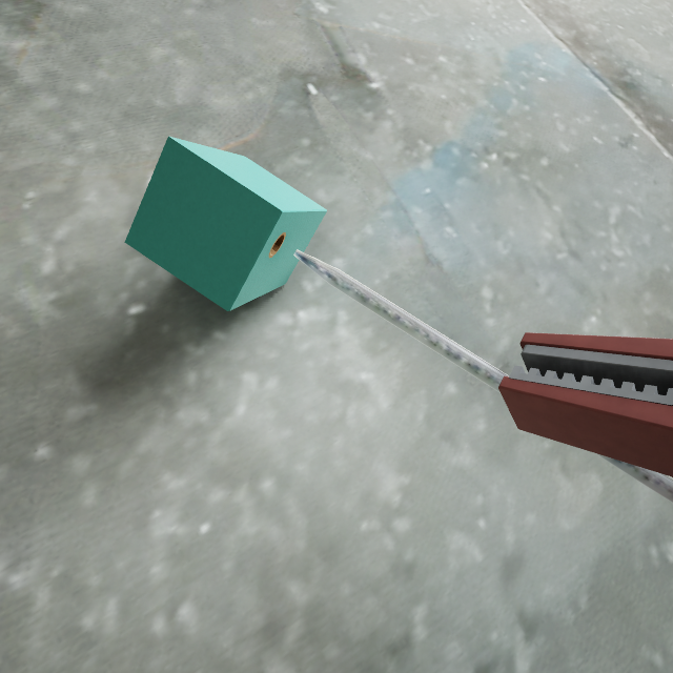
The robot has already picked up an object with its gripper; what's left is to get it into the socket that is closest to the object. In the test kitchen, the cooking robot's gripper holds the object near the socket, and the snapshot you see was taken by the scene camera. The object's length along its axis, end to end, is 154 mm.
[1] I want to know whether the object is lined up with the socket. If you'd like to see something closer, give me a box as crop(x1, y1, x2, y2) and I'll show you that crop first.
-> crop(250, 190, 390, 330)
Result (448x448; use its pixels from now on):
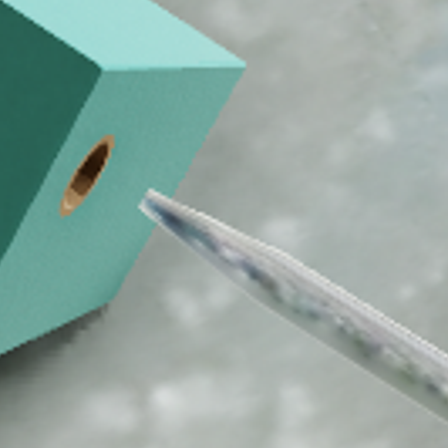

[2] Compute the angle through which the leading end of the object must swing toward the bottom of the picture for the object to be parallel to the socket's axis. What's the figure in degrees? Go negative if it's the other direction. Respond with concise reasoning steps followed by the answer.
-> Leading end at (145, 199)
30 mm back along its center line: (418, 371)
If it were straight, that would be at (414, 377)
The difference has a component of 6.8 px toward the top of the picture
At about 10.98 px/mm, that's 6.8 / 10.98 = 0.6 mm
Its back end leans asin(0.6 / 30) = 1° that way, so its leading end points toward the bottom of the picture
Final answer: -1

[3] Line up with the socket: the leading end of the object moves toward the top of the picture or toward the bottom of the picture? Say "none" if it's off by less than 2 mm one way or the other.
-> none

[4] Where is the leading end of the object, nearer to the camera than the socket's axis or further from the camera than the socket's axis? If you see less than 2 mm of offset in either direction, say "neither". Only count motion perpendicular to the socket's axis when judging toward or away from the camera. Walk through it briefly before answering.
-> Leading end at (145, 199), socket at (86, 175)
Gap along the axis ≈ 7.0 mm
Pushed straight in, it lands at (83, 158)
Its miss has a component of 12.6 px nearer to the camera
Scale that way ≈ 2.72 px/mm
Offset = 12.6 / 2.72 = 4.6 mm
Final answer: nearer
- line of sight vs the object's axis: 74 degrees
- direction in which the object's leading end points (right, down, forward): [-0.83, -0.54, 0.11]
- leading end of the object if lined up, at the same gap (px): (147, 215)
